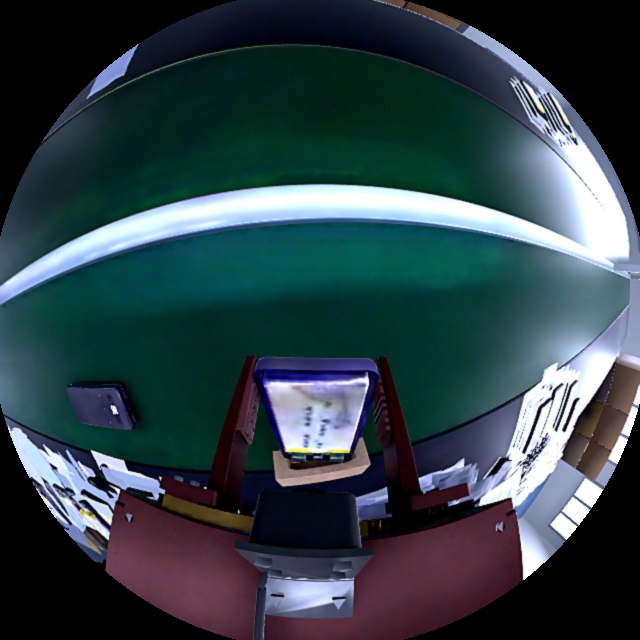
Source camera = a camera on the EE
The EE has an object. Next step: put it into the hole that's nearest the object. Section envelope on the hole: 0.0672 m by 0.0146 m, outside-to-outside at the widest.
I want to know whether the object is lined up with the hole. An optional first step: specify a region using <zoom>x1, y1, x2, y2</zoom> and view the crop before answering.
<zoom>230, 320, 410, 500</zoom>
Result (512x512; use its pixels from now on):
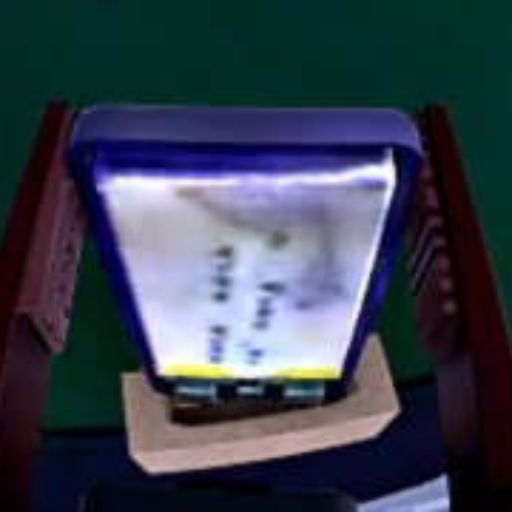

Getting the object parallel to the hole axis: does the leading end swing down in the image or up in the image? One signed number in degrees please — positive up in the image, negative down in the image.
4

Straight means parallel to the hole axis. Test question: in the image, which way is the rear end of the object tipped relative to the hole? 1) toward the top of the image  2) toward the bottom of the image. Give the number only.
1

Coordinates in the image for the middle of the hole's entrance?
(261, 397)

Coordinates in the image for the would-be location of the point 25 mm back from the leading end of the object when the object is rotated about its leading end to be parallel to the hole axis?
(249, 371)

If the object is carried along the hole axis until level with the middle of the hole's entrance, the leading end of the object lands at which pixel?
(249, 390)

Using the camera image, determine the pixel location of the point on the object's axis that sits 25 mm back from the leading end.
(248, 365)

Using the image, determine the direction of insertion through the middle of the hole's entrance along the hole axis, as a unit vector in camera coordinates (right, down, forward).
[-0.01, 0.76, 0.65]

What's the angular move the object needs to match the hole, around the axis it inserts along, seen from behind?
11 degrees counterclockwise

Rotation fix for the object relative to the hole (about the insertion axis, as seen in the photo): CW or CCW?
CCW

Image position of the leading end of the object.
(249, 390)
